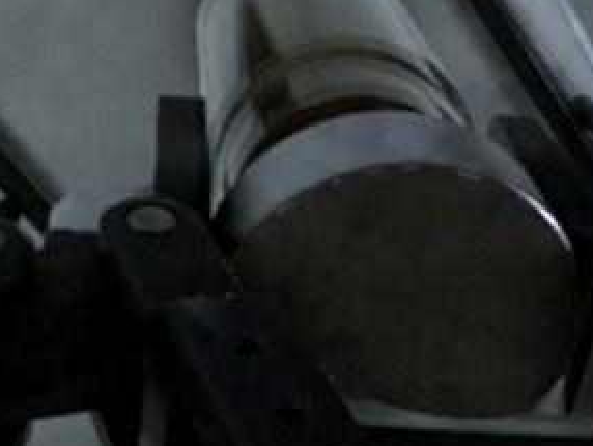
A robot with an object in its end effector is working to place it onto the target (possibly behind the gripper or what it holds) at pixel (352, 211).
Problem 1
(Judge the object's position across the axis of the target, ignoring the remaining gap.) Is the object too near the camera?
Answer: Yes
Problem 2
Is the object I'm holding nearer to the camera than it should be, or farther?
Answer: It's nearer than it should be.
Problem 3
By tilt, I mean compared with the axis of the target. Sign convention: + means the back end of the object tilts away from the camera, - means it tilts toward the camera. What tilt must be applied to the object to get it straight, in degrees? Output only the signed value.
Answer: -3
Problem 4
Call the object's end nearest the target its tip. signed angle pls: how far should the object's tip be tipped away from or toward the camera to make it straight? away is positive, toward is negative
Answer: +3°
